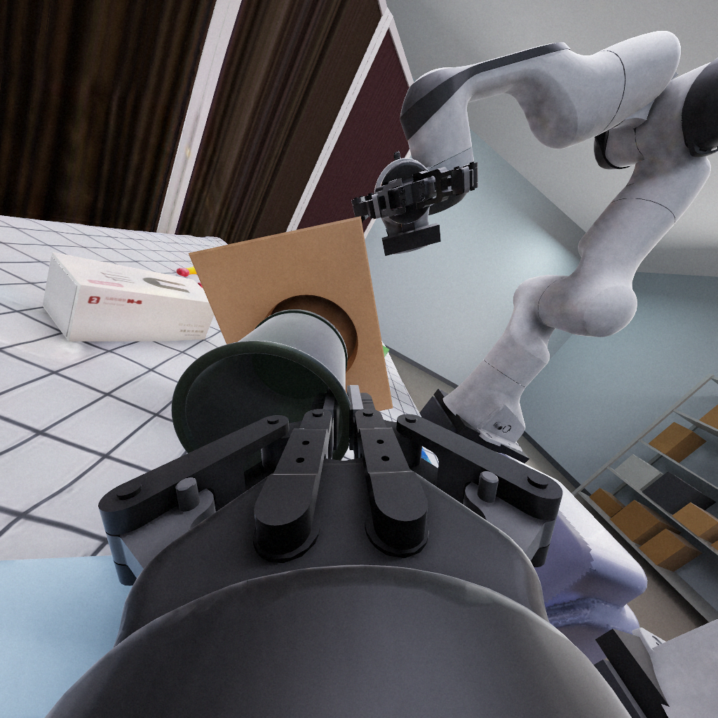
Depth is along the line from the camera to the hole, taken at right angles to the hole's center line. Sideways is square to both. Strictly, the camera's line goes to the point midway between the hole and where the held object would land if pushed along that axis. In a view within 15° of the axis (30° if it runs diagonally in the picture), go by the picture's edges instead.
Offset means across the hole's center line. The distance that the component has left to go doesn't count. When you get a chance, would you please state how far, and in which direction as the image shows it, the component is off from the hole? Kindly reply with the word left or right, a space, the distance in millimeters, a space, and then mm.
left 4.6 mm

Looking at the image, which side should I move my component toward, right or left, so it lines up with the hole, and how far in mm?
Right, 4.6 mm

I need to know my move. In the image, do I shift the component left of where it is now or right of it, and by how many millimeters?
Right of it, 4.6 mm

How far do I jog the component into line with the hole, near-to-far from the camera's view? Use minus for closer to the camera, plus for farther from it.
-11.3 mm

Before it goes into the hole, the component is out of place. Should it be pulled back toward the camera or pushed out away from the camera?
Pulled back
